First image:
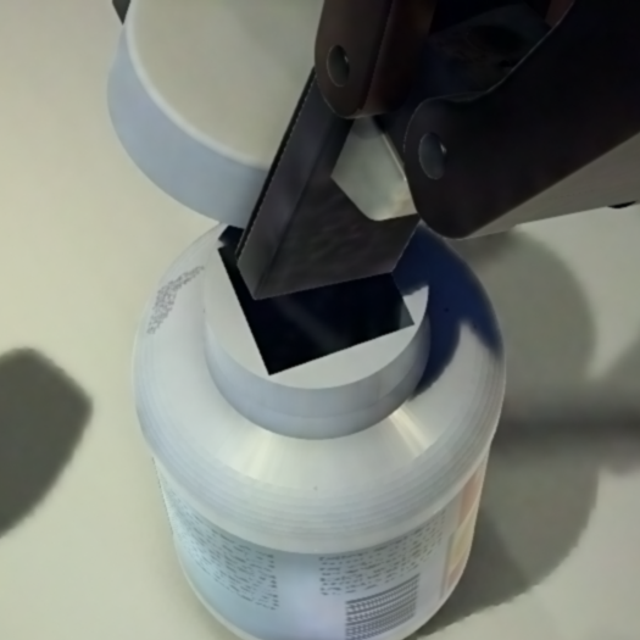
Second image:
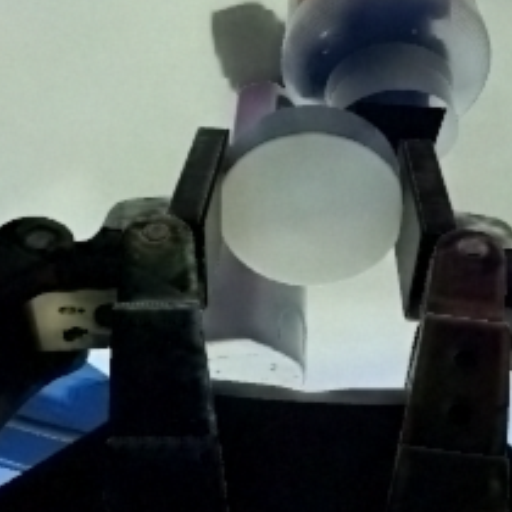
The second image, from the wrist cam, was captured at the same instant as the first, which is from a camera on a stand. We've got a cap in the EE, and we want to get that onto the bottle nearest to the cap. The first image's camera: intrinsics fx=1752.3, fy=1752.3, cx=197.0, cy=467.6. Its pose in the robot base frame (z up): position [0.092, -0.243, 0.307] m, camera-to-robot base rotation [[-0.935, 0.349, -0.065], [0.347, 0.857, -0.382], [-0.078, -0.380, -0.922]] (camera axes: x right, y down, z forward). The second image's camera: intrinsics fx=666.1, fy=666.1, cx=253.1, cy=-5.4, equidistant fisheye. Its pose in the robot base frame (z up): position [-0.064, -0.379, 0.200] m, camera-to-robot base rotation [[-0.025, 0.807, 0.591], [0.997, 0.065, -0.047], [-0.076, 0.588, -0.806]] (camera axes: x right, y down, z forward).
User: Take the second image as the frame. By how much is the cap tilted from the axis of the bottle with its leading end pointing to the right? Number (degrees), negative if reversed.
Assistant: -2

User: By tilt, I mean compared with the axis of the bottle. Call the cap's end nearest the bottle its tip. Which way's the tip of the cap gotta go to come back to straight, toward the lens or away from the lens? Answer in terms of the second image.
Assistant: Toward

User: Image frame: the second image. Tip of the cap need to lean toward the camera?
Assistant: Yes
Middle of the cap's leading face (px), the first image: (251, 114)
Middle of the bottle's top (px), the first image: (314, 285)
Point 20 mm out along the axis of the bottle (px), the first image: (312, 210)
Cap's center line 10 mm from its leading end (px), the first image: (272, 62)
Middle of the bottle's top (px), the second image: (394, 136)
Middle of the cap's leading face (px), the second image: (311, 184)
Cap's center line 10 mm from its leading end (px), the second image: (310, 209)
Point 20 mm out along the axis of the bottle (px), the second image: (400, 203)
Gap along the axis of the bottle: 15.2 mm
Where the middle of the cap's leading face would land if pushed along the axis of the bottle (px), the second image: (312, 134)
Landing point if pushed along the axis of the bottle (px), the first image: (256, 175)

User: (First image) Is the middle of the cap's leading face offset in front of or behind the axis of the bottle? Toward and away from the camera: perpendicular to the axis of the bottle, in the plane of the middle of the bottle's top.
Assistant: Behind

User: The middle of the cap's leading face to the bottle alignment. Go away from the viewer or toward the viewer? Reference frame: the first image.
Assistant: Toward
